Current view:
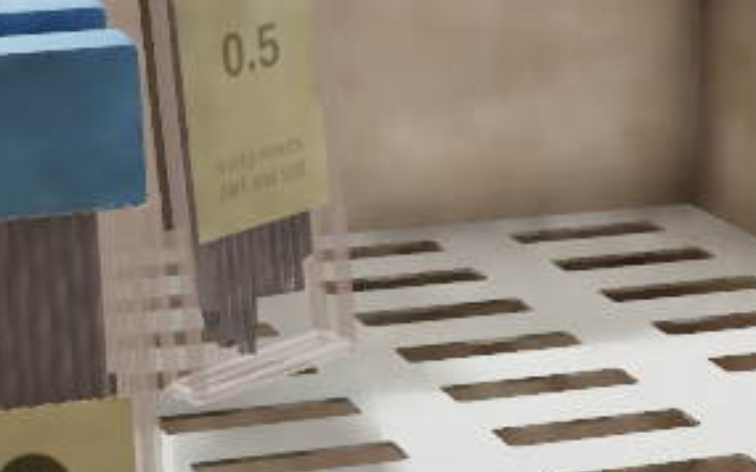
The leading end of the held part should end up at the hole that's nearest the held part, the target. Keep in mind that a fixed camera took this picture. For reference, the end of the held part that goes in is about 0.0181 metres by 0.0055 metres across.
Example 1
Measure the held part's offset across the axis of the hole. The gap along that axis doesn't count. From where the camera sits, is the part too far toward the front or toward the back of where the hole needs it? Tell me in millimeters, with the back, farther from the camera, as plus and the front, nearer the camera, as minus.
+4.4 mm
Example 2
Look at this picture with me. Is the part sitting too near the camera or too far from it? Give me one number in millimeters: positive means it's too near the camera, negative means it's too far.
-4.4 mm
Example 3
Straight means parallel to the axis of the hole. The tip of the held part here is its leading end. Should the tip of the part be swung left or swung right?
It should be swung left.
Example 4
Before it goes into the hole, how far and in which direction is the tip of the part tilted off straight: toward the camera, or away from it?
6° away from the camera
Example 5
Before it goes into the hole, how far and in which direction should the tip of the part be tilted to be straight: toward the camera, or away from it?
6° toward the camera
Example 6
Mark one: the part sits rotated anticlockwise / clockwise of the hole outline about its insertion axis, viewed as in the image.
anticlockwise
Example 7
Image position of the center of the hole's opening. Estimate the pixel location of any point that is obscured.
(258, 415)
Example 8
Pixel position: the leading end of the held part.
(262, 372)
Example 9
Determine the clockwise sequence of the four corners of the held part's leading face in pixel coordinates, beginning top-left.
(161, 394), (322, 337), (360, 351), (198, 410)
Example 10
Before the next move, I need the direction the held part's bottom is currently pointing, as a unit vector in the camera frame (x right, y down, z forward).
[0.04, 0.90, 0.42]
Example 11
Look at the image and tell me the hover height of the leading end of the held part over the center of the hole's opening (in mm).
2.6 mm
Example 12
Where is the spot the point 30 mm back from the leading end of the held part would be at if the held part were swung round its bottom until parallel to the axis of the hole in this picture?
(247, 30)
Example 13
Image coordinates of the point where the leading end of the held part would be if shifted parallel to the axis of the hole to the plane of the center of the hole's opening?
(263, 401)
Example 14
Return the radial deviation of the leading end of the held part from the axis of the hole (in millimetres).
4.5 mm
